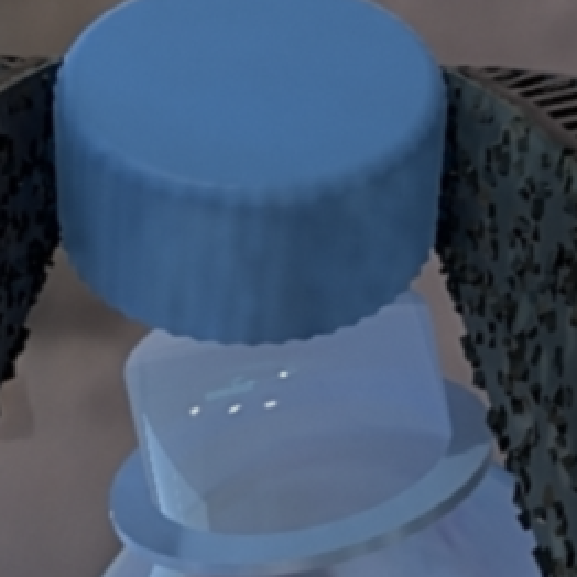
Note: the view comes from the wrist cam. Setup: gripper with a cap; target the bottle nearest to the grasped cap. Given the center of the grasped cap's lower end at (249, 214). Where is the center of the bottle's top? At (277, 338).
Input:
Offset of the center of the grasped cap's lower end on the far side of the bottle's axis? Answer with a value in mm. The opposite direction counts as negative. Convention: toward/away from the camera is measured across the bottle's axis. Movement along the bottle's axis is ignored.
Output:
+1
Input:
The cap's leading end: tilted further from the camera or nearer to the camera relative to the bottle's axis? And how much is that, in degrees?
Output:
21 degrees further
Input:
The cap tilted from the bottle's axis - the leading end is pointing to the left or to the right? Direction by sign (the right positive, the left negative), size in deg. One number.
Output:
-10
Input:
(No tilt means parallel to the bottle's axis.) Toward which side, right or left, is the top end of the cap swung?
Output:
right
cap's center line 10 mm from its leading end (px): (250, 112)
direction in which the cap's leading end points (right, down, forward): [-0.04, 0.87, 0.48]
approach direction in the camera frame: [0.18, 0.97, 0.17]
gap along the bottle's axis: 11 mm
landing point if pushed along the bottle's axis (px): (273, 336)
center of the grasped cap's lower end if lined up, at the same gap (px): (252, 215)
